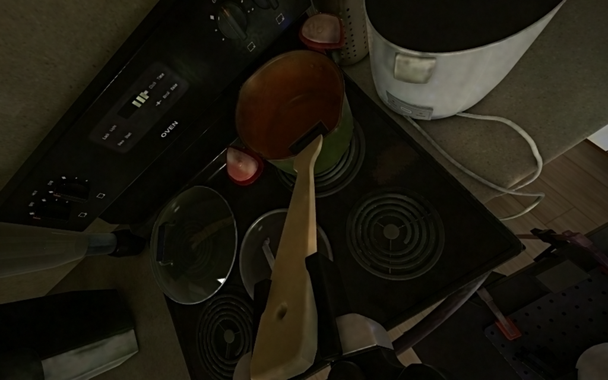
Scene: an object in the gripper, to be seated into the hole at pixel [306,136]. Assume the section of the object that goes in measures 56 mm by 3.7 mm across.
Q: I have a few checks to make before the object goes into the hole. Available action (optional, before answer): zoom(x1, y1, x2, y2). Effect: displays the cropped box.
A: zoom(270, 110, 370, 210)
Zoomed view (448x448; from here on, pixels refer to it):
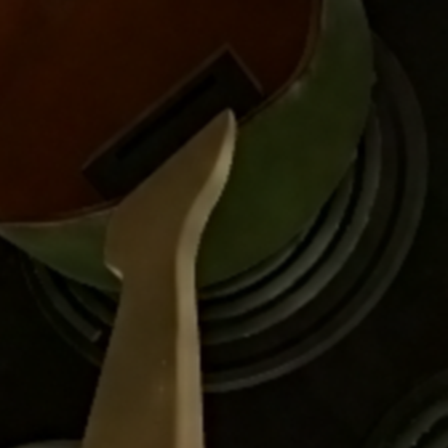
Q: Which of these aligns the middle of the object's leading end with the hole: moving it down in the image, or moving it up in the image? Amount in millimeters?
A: 2 mm down
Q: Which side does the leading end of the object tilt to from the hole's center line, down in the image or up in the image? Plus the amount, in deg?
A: 1.2° up
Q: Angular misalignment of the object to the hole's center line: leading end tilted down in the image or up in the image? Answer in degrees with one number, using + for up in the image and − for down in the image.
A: +1.2
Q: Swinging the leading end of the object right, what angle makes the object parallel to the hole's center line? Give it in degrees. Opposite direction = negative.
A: +1.1
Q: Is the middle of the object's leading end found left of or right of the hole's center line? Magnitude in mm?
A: 8 mm right
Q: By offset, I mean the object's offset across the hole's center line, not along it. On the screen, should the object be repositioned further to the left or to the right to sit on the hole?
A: It should be repositioned further to the left.
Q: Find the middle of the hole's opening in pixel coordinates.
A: (164, 118)
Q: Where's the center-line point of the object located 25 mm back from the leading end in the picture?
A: (170, 176)
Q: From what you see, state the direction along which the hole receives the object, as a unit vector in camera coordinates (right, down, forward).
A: [0.07, -0.42, 0.91]
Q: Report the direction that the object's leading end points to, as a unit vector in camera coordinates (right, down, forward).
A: [0.05, -0.44, 0.90]
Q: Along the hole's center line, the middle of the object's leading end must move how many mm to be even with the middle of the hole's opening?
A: Can't tell exactly when looking along the axis: about 79 to 123 mm. A side view would help.
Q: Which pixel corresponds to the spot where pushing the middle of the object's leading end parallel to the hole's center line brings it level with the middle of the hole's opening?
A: (183, 115)
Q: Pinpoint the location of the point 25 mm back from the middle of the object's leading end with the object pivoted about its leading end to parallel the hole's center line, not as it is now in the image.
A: (168, 174)
